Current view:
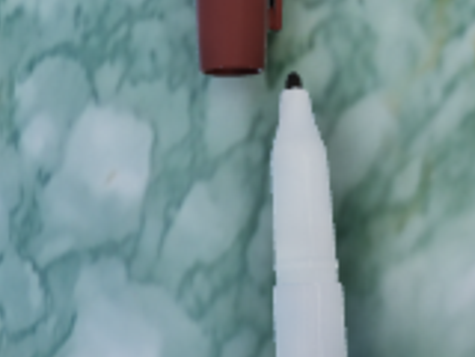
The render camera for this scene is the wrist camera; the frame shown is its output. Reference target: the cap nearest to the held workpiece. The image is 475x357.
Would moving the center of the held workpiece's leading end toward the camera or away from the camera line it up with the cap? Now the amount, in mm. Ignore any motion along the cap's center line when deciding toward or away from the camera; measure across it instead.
Unclear from this view: somewhere between 2.0 mm away and 15.0 mm away. A closer look or another angle would help.

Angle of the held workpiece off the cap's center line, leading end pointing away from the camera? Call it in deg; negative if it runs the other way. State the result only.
+14

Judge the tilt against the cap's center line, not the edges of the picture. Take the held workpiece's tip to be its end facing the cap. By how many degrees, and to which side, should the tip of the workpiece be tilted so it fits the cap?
3° to the right

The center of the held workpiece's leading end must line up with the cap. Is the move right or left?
left
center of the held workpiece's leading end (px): [293, 72]
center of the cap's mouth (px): [232, 72]
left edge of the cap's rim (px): [203, 73]
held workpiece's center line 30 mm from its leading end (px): [306, 266]
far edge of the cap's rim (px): [233, 76]
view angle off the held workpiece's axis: 68°
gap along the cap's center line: 1.1 mm
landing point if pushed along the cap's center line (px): [293, 65]
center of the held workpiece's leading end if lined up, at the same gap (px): [232, 78]
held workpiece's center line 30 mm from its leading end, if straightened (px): [294, 266]
